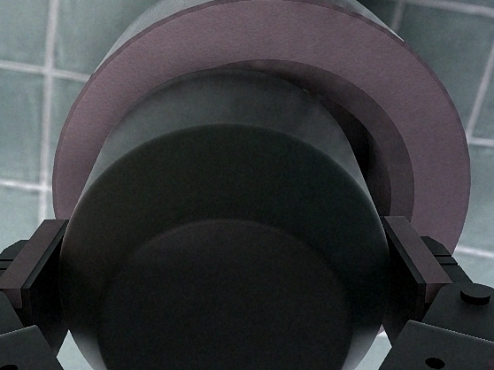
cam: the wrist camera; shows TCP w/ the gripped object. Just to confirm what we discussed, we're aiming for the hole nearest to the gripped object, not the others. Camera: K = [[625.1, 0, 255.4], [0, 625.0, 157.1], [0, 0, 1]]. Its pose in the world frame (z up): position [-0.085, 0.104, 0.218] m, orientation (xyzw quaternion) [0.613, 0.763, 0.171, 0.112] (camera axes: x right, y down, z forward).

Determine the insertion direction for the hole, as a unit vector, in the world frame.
[0.00, 0.00, -1.00]
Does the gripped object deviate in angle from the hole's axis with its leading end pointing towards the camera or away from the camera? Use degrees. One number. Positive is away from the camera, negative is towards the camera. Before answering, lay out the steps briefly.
Leading end at [227, 200]
50 mm back along its center line: [226, 287]
If it were straight, that would be at [227, 309]
The difference has a component of 21.4 px towards the camera
At about 3.94 px/mm, that's 21.4 / 3.94 = 5.4 mm
Its back end leans asin(5.4 / 50) = 6° that way, so its leading end points away from the camera
Answer: 6
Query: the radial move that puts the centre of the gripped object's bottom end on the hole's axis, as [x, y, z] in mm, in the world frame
[3.7, 11.8, 0.0]
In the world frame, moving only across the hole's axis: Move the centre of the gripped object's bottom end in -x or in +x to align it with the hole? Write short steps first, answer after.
Move right ≈ 10.5 mm, along [-0.26, 0.96, 0.00]
Move away from the camera ≈ 6.7 mm, along [0.96, 0.26, 0.00]
x: 10.5 × -0.26 + 6.7 × 0.96 = 3.7 mm
Answer: +x
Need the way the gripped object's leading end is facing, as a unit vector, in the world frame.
[0.11, 0.03, -0.99]
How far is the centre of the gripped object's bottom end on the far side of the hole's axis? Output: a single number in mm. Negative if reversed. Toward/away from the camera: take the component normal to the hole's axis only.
-6.7
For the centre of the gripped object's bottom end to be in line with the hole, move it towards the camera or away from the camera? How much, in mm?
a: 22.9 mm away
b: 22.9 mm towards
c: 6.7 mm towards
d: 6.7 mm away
d
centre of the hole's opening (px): [263, 207]
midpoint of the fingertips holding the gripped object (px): [227, 253]
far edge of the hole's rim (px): [268, 312]
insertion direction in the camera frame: [-0.04, -0.40, 0.92]
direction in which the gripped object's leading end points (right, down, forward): [-0.04, -0.30, 0.95]
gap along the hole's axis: 7.1 mm
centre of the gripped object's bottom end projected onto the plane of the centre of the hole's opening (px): [227, 189]
